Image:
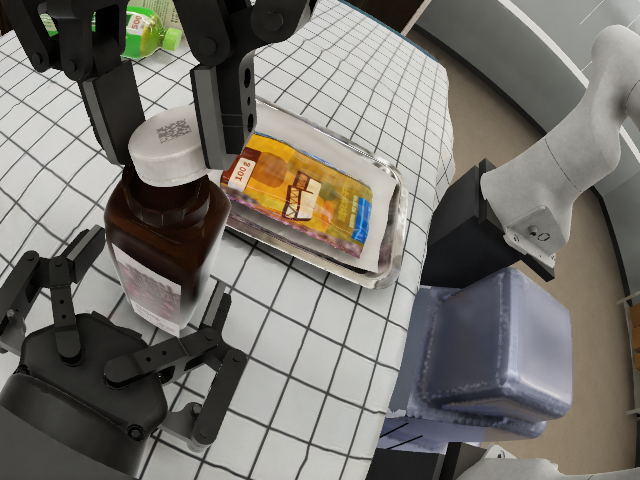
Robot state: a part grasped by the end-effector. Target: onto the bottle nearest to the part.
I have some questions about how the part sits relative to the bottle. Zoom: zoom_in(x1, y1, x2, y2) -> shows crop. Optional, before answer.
zoom_in(70, 80, 240, 250)
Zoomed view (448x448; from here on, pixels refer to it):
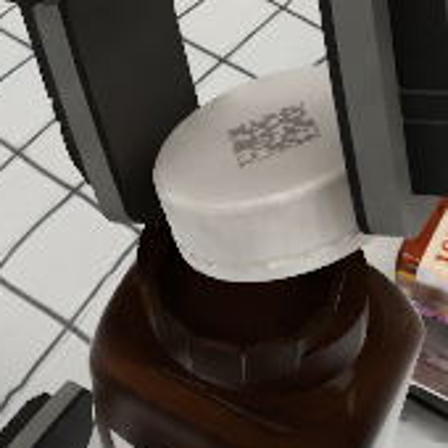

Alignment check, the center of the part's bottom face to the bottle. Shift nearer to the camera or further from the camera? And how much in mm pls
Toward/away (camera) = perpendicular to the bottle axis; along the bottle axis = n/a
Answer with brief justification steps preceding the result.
Leading end at [294, 196], bottle at [244, 265]
Gap along the axis ≈ 12.0 mm
Pushed straight on, it lands at [288, 244]
Its miss has a component of 23.6 px further from the camera
Scale that way ≈ 4.99 px/mm
Offset = 23.6 / 4.99 = 4.7 mm
So: 4.7 mm nearer

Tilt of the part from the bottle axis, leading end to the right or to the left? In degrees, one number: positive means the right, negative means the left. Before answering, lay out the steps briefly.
Leading end at [294, 196]
10 mm back along its center line: [278, 142]
If it were straight, that would be at [301, 151]
The difference has a component of 23.7 px to the left
At about 6.76 px/mm, that's 23.7 / 6.76 = 3.5 mm
Its rear end leans asin(3.5 / 10) = 20° that way, so its leading end points to the right
So: 20

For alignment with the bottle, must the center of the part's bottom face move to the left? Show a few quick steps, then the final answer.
Leading end at [294, 196], bottle at [244, 265]
Gap along the axis ≈ 12.0 mm
Pushed straight on, it lands at [288, 244]
Its miss has a component of 42.1 px to the right
Scale that way ≈ 6.05 px/mm
Offset = 42.1 / 6.05 = 7.0 mm
So: yes

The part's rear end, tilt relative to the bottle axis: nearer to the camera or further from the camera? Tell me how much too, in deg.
15° further

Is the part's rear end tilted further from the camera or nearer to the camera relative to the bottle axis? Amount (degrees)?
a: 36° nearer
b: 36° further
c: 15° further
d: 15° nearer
c

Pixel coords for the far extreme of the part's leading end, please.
[309, 129]

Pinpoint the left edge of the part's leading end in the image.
[178, 225]

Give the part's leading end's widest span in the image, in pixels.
253

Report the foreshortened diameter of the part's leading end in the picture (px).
136

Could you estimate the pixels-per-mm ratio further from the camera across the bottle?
5.1

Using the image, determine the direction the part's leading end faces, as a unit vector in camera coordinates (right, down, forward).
[-0.01, 0.62, 0.78]

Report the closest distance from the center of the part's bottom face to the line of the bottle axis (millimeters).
8.4
